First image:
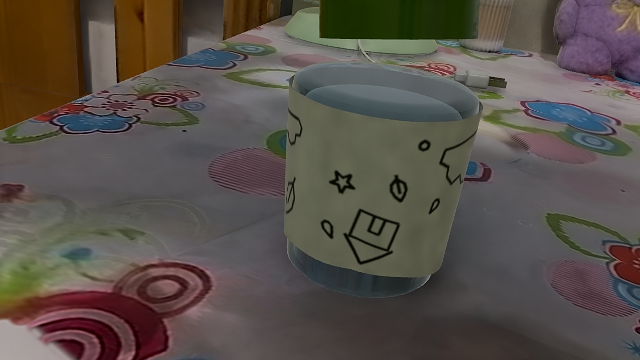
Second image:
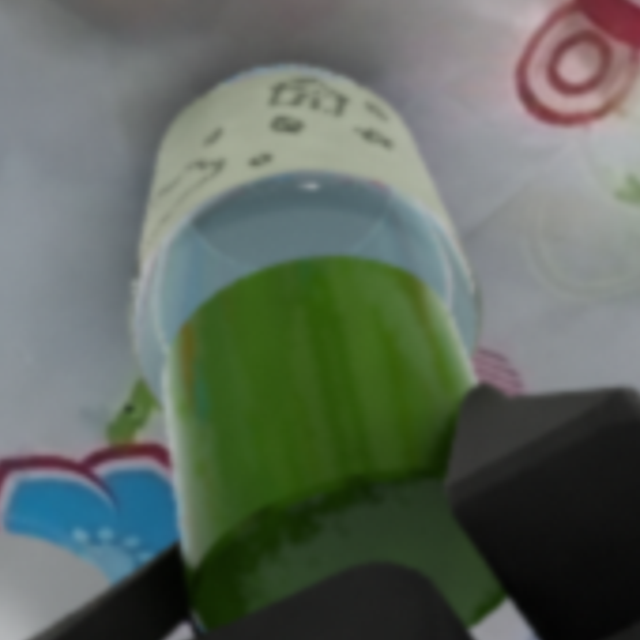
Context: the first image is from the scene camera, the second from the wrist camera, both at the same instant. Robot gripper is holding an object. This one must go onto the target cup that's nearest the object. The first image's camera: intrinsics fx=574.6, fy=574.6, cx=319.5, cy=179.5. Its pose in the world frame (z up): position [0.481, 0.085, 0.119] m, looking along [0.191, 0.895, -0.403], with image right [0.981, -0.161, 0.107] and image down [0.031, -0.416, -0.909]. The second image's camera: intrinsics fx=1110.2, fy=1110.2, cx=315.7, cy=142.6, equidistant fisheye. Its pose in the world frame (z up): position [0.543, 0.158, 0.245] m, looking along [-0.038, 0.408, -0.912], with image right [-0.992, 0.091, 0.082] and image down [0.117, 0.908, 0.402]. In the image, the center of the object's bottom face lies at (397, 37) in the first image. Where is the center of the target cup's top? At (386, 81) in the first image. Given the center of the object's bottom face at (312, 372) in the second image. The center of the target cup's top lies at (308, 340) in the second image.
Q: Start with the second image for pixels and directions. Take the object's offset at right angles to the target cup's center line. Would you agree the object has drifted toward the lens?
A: Yes

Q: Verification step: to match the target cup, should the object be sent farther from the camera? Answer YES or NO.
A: YES

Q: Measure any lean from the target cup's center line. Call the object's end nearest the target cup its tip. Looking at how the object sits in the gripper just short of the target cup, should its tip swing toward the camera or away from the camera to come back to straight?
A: Its tip should swing 10° away from the camera.

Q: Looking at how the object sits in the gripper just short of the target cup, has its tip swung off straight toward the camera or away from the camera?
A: Its tip has swung 10° toward the camera.

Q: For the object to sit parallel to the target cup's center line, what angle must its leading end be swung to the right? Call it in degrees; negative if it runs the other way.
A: 4

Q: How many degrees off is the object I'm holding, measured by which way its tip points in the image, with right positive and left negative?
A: -4°

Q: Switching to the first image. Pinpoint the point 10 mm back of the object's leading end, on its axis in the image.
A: (398, 6)

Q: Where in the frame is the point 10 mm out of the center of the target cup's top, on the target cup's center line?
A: (391, 52)

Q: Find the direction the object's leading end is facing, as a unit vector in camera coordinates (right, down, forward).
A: [0.00, 0.97, 0.26]

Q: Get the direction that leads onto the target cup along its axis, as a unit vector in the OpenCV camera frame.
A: [-0.11, 0.91, 0.40]

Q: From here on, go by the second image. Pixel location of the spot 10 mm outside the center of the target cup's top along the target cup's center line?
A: (312, 370)

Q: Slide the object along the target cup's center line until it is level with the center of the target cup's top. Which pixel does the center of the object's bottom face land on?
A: (306, 323)

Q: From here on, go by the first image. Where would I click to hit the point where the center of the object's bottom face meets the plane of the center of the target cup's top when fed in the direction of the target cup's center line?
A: (389, 84)
